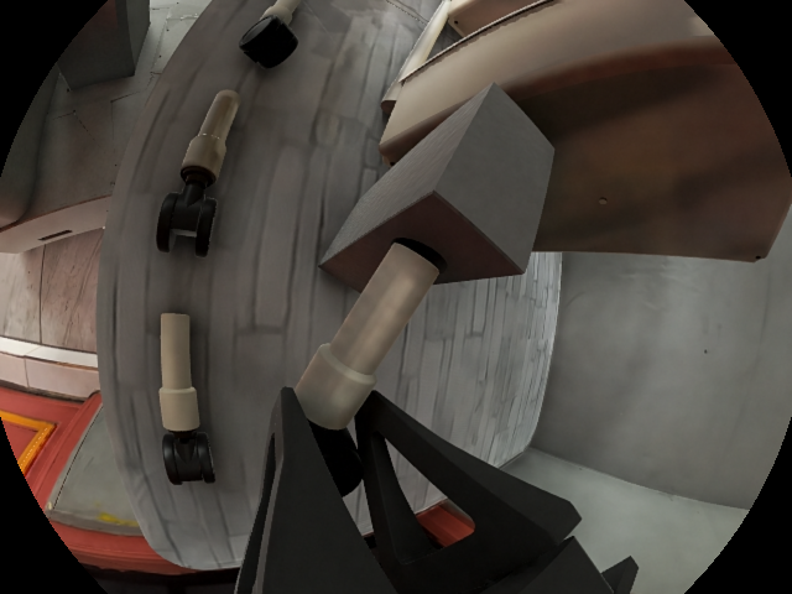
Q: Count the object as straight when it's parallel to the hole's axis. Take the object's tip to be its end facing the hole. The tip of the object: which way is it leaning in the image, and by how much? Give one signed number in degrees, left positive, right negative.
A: -6°
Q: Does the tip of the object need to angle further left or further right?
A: Further left
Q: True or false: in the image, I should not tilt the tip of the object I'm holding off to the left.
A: False
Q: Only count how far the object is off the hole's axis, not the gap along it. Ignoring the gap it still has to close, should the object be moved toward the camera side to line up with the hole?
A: No
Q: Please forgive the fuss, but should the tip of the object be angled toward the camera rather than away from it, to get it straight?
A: No
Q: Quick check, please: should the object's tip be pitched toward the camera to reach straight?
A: No
